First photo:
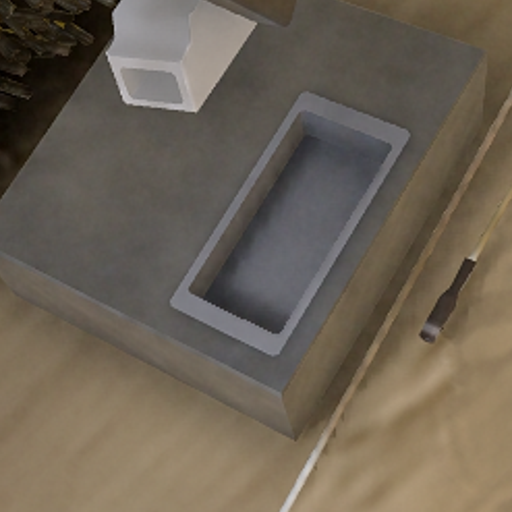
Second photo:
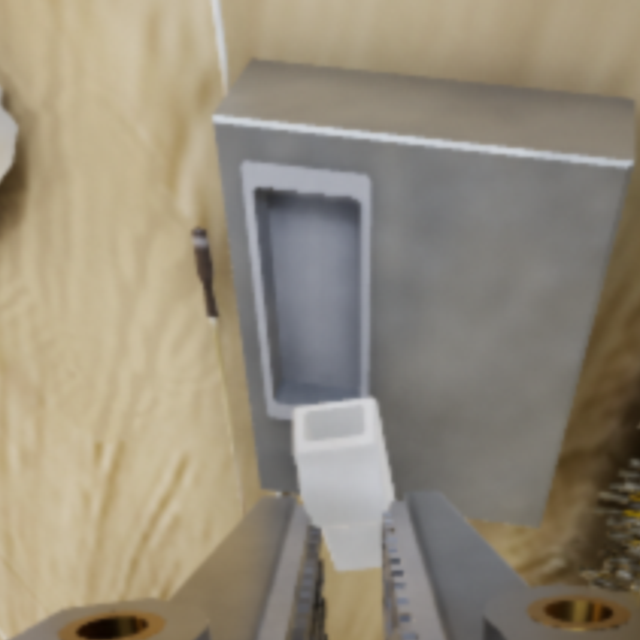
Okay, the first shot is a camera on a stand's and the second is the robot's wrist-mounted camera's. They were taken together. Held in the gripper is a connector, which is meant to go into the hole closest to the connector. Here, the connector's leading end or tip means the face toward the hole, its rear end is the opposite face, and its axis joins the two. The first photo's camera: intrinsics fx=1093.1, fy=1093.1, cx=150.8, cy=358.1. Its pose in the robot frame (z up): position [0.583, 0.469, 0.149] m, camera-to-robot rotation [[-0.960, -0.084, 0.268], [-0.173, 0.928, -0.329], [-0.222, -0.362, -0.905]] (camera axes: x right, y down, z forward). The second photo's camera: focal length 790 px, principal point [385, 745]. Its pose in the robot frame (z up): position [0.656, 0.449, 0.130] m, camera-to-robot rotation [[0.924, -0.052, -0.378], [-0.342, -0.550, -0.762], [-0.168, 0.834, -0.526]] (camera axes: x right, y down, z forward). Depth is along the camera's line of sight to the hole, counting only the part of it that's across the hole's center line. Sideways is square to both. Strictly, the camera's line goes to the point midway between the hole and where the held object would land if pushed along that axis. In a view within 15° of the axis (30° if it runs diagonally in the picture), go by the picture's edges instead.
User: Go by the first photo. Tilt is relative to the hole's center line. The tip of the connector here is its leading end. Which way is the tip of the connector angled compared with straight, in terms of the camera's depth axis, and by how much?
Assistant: Toward the camera, 18°

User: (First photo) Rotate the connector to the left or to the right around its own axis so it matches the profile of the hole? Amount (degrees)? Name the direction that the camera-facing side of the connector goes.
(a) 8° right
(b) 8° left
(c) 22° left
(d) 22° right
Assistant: b

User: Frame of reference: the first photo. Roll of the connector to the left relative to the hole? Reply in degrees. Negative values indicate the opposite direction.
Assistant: -8

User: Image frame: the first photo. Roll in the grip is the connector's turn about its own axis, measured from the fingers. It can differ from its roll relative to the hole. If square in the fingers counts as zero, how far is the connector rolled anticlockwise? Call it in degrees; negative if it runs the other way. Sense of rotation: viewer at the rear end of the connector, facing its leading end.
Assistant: +8

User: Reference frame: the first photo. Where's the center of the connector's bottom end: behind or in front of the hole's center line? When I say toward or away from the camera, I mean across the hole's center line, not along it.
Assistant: behind

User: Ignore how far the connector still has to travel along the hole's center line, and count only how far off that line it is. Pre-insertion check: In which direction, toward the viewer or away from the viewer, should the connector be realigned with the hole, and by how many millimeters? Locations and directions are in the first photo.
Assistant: Toward the viewer, 11.8 mm

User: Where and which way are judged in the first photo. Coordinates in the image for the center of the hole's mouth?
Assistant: [290, 217]

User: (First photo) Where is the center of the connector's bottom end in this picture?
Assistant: [211, 36]

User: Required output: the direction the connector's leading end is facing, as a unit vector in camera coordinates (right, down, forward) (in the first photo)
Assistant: [0.27, 0.62, 0.74]

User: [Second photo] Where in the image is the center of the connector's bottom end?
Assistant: [352, 472]

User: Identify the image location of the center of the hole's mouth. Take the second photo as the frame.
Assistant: [312, 313]

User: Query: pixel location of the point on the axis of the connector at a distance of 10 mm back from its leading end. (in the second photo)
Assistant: [354, 537]

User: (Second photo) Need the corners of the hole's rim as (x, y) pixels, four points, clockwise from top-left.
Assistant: [252, 186], [361, 198], [360, 414], [273, 402]

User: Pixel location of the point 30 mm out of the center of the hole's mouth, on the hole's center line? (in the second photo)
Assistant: [260, 443]

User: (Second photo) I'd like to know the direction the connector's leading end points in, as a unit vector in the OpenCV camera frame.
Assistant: [-0.04, -0.94, 0.33]

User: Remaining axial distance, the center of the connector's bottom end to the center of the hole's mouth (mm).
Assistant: 25.7 mm

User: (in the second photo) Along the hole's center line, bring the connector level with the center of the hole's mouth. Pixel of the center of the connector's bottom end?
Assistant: [385, 362]

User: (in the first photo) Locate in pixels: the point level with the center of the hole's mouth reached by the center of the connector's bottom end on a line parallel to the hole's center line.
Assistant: [243, 152]

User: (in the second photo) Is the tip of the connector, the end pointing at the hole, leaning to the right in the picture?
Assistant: No

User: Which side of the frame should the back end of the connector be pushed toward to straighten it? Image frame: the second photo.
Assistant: Left

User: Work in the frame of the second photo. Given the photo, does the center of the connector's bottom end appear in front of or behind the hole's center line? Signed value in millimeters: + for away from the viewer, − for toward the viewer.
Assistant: +2.4

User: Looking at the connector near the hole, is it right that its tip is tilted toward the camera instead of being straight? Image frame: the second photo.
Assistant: Yes
